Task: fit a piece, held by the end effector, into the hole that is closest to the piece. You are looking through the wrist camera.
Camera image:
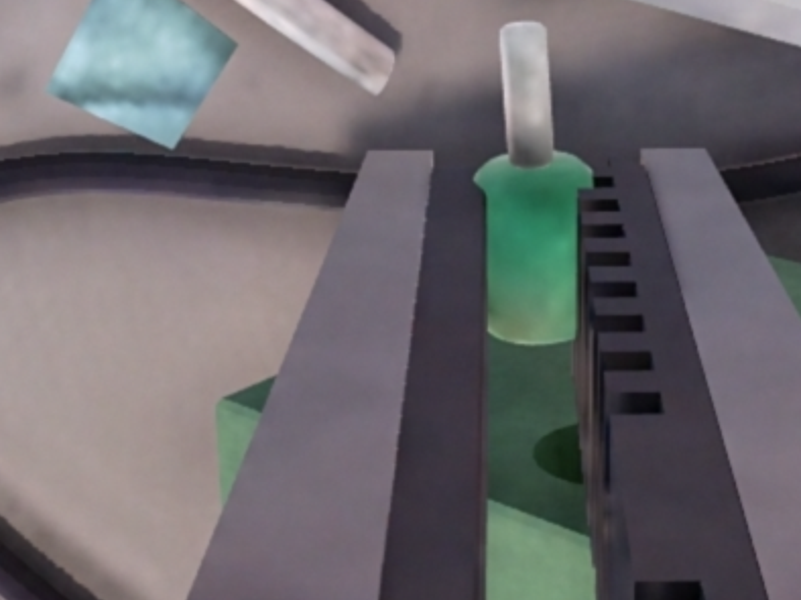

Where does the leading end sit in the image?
(542, 324)
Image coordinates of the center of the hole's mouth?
(606, 453)
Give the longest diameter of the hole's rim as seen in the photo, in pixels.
146
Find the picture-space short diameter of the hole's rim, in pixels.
65
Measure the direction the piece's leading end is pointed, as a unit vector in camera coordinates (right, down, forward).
[0.06, 0.95, 0.32]
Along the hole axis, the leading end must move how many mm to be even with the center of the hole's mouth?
9.9 mm
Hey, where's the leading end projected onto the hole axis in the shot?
(608, 295)
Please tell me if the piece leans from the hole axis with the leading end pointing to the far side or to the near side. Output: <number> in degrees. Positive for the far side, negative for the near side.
0
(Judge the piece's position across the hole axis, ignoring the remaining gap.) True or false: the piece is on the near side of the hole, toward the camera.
True
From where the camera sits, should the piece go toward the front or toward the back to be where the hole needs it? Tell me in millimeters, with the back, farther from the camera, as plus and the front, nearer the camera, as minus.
+4.6 mm
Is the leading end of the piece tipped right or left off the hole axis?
Right
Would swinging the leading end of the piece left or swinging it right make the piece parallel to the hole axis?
Left
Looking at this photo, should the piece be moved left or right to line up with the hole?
It should be moved right.
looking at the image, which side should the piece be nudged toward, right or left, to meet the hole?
right
